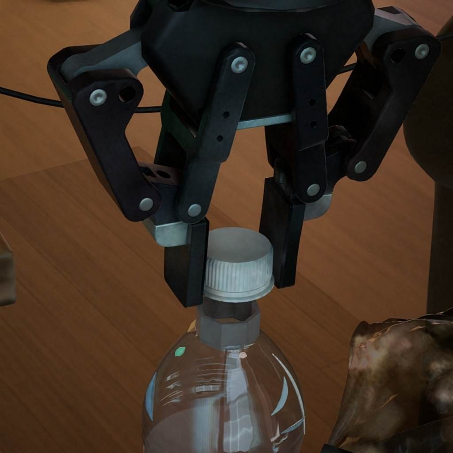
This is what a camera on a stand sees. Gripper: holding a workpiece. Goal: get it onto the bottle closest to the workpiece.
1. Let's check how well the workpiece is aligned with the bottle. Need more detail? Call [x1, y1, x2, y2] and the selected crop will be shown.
[180, 220, 330, 370]
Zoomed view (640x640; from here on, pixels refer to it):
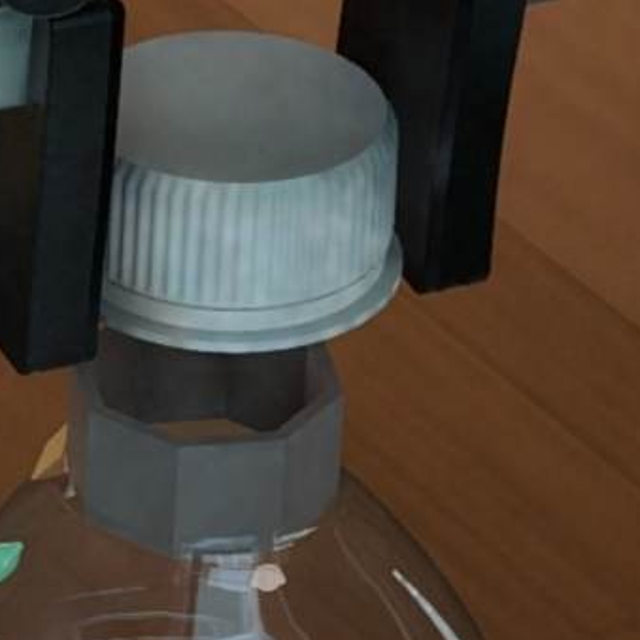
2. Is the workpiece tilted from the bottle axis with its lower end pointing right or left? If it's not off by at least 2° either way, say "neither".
neither
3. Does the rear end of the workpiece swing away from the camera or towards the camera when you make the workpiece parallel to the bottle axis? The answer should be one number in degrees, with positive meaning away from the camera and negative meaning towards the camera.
-1
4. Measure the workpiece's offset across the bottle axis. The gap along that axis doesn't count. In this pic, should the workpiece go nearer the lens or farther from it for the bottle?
Farther
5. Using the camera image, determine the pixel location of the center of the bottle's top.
[206, 372]
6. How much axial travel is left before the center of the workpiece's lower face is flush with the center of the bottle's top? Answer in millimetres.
13 mm
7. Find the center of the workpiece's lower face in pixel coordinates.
[225, 262]
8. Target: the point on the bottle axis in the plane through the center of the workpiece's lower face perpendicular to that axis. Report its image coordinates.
[213, 244]
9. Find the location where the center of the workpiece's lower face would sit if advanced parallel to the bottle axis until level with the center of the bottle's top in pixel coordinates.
[218, 391]
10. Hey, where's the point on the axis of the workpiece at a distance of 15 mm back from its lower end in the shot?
[231, 111]
